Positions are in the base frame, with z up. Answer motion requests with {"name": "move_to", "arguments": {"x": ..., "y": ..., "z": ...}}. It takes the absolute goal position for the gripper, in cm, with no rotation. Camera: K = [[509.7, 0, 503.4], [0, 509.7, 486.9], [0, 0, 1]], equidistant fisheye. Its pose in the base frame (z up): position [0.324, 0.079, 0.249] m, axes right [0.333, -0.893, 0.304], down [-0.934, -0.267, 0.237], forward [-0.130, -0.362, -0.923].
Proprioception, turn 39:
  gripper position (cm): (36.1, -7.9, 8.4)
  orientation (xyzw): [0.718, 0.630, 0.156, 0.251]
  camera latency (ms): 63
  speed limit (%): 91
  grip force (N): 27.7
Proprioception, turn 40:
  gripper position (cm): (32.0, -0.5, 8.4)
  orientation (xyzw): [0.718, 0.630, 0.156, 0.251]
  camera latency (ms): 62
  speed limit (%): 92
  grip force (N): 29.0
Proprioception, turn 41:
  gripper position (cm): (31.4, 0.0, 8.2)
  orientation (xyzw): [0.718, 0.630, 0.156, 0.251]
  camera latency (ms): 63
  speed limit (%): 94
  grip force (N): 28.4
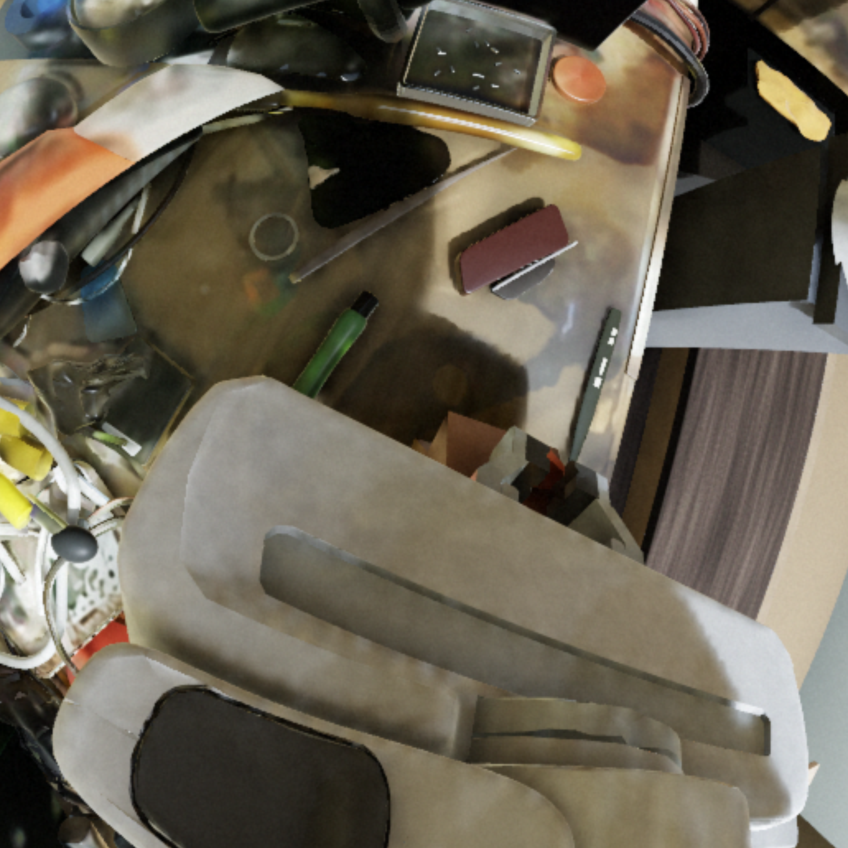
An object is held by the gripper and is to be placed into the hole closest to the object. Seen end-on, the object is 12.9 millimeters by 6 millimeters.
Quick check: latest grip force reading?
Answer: 28.4 N
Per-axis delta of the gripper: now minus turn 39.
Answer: (-4.7, 7.9, -0.2)
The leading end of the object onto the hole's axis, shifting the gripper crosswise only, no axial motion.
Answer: {"name": "move_to", "arguments": {"x": 31.2, "y": -0.4, "z": 8.6}}
